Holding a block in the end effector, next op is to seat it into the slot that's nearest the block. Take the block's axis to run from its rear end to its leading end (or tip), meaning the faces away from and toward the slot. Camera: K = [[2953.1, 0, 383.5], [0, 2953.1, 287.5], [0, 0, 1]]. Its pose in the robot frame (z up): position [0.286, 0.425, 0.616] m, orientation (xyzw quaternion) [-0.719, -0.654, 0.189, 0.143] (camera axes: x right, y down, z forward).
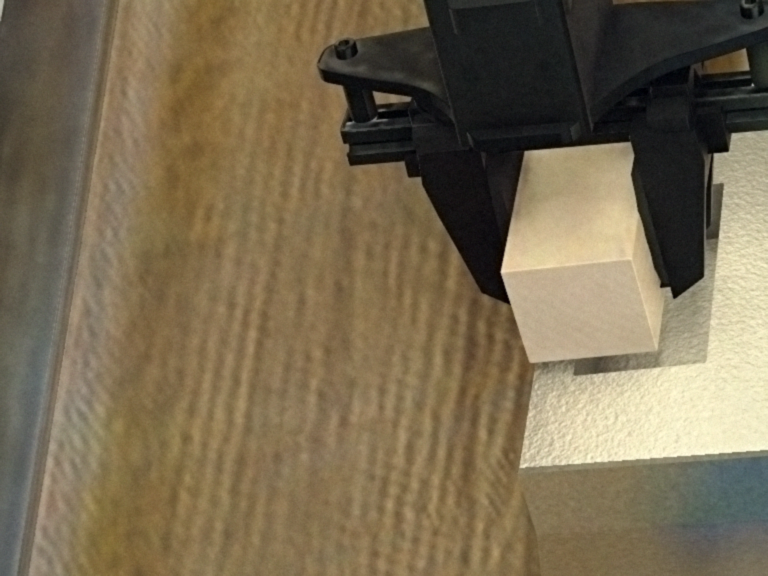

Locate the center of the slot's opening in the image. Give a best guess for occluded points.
[650, 276]
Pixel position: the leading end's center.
[607, 268]
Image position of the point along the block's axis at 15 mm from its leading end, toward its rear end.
[594, 220]
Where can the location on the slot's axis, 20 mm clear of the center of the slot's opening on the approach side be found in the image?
[633, 213]
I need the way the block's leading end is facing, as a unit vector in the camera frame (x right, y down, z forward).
[0.25, 0.74, 0.63]
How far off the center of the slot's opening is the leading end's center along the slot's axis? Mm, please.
5.8 mm
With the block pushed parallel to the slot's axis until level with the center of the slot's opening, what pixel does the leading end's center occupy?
[612, 286]
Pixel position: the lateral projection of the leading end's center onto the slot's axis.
[645, 258]
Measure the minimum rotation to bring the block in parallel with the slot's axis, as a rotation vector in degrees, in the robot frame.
[0, 0, 0]
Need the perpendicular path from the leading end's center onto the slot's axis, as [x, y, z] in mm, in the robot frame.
[-0.9, 9.1, 1.1]
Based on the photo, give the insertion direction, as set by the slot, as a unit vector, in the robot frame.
[0.37, 0.15, -0.92]
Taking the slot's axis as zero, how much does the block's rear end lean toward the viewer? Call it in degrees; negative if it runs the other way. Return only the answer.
-0.4
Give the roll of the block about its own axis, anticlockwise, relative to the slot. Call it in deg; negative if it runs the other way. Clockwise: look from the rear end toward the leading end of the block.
-0.7
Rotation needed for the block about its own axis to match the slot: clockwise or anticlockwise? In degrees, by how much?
0.7° anticlockwise
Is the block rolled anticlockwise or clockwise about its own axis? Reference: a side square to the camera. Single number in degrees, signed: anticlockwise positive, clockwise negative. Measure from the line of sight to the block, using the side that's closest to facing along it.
-16.2
